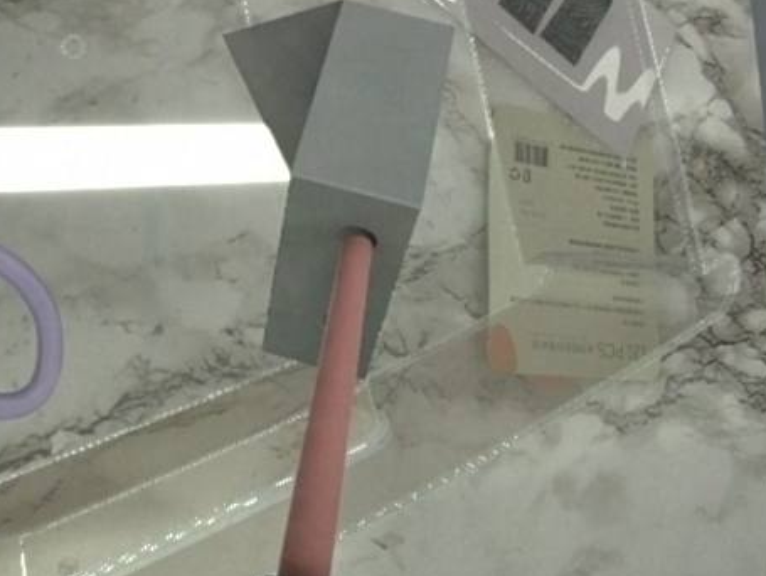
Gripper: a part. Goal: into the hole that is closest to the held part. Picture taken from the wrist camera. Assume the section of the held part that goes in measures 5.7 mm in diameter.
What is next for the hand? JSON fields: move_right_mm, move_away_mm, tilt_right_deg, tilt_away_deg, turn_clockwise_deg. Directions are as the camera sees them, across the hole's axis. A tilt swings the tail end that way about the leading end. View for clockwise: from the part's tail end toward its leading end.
{"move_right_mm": -0.2, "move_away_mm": 1.5, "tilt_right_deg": -3, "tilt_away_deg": 0, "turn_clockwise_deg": 0}
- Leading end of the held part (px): [358, 240]
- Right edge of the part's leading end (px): [372, 243]
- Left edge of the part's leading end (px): [343, 237]
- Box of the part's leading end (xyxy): [343, 231, 372, 248]
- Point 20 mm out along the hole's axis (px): [330, 352]
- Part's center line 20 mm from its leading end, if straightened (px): [331, 356]
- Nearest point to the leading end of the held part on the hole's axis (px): [355, 245]
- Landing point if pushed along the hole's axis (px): [359, 233]
